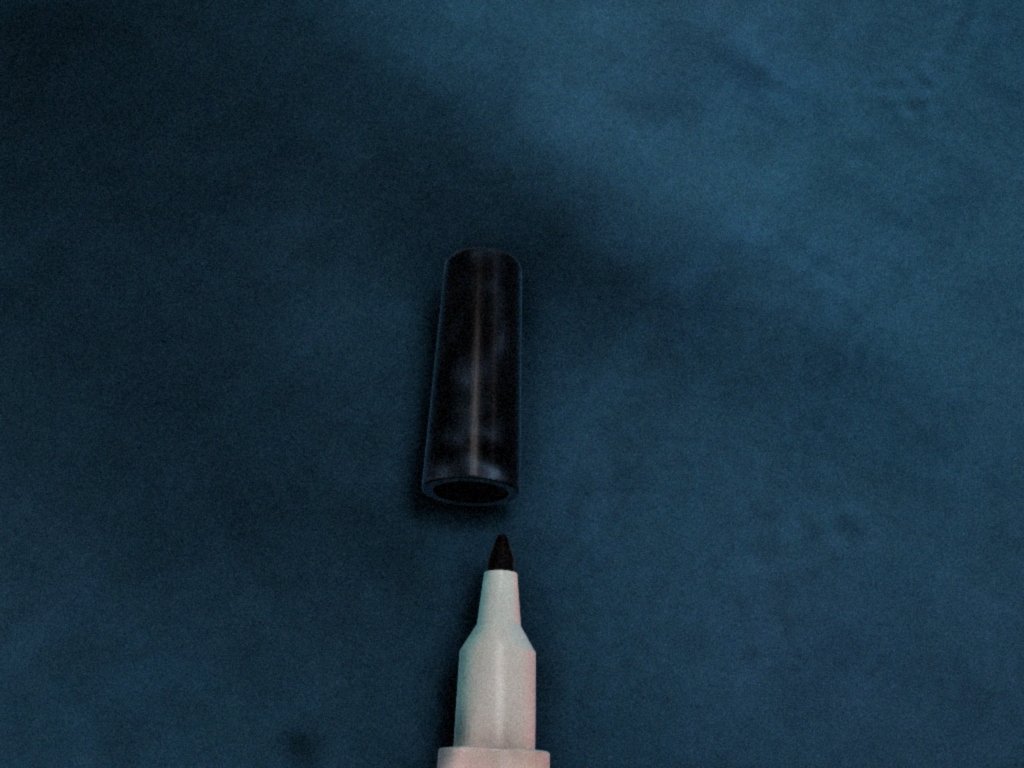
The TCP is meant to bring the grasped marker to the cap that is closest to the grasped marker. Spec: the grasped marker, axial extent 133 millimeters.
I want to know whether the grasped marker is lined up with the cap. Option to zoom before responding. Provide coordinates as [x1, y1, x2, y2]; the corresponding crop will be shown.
[370, 448, 690, 768]
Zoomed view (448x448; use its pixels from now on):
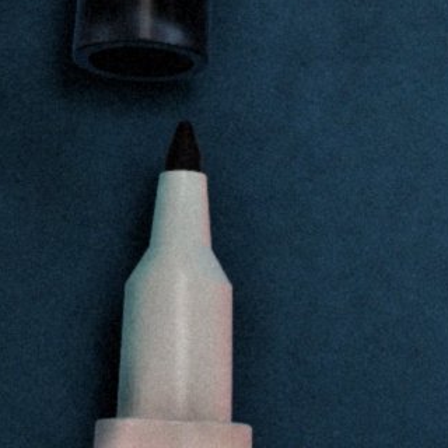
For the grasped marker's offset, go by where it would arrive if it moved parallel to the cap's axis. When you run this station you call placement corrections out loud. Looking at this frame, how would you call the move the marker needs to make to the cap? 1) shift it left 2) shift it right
1
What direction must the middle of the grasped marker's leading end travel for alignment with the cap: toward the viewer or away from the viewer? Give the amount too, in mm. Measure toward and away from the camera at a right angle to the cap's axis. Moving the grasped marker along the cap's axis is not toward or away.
4 mm away
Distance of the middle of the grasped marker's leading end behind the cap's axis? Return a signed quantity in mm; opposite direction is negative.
-4
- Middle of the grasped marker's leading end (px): x=184, y=123
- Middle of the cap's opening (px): x=141, y=62
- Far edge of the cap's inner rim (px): x=141, y=77
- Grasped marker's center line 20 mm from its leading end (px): x=178, y=304
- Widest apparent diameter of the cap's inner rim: 105 px
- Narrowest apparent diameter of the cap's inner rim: 30 px
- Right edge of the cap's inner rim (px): x=193, y=64
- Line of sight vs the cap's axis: 73°
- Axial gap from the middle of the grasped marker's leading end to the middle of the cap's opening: 8 mm
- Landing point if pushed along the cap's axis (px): x=187, y=54
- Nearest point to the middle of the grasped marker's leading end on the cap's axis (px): x=137, y=129
